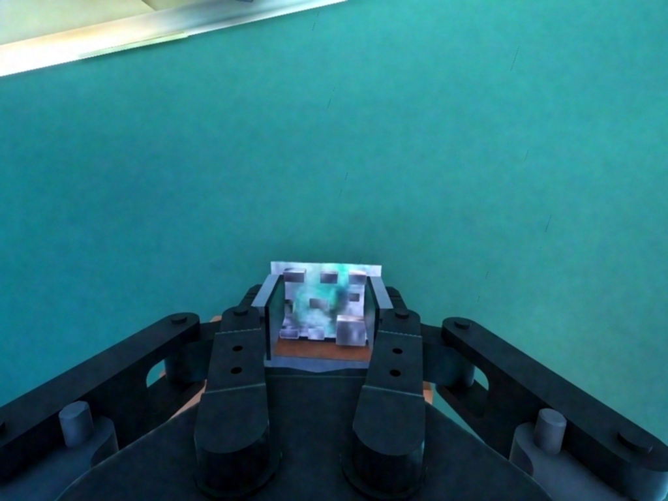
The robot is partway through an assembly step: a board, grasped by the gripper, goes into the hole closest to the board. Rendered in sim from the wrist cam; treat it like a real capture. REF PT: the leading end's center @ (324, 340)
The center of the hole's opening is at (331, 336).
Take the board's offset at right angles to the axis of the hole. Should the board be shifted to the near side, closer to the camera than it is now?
No
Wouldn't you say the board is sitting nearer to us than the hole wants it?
Yes
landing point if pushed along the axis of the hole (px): (324, 343)
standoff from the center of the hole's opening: 1.8 mm
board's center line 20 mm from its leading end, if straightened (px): (325, 302)
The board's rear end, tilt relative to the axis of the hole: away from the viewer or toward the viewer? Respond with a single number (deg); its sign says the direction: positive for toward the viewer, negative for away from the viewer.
0
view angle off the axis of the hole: 62 degrees
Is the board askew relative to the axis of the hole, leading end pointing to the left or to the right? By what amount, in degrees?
1 degree right
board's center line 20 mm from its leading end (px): (324, 302)
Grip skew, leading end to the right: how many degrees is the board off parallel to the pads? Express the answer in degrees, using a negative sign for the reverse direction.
0
